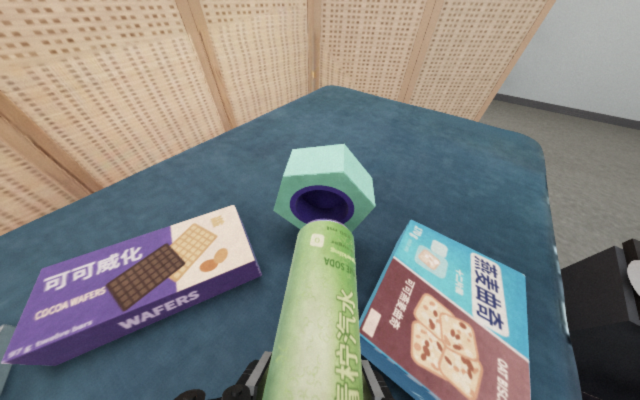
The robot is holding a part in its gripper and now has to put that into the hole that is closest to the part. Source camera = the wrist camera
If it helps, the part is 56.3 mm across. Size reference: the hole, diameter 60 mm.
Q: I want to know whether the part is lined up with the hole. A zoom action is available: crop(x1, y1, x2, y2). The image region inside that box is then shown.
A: crop(170, 80, 490, 400)
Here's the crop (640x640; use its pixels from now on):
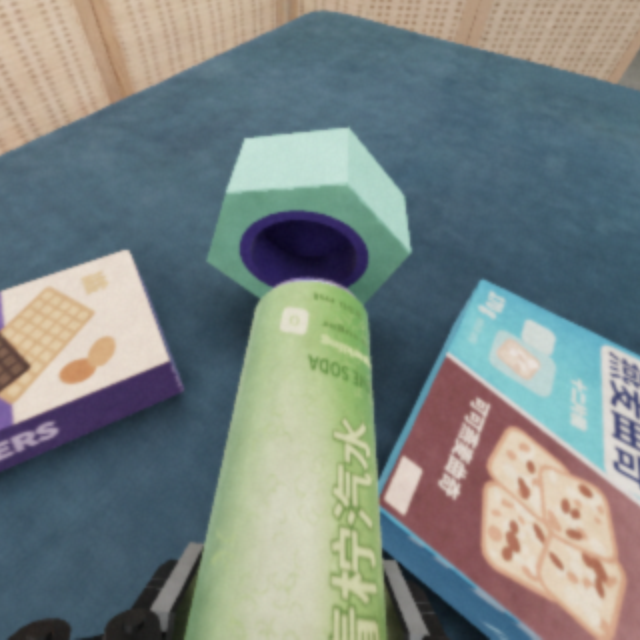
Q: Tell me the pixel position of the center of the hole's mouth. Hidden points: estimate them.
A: (303, 258)
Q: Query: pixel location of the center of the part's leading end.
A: (311, 309)
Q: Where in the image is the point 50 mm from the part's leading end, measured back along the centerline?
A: (304, 404)
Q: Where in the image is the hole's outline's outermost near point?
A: (306, 220)
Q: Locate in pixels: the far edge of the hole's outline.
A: (300, 288)
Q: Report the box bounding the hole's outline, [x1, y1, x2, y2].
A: [250, 220, 356, 289]
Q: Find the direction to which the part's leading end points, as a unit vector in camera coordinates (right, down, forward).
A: [0.08, -0.65, 0.75]
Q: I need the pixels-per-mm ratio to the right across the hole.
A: 1.8
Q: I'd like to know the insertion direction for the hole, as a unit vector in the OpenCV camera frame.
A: [0.10, -0.73, 0.67]
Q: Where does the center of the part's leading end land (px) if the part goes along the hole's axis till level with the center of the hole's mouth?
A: (316, 262)
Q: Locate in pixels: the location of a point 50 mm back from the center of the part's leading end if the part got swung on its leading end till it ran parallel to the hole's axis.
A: (302, 409)
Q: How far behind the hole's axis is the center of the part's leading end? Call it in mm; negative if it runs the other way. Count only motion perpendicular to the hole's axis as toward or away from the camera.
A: 2.4
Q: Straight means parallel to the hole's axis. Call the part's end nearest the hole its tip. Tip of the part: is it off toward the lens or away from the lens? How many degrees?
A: Away from the lens, 6°
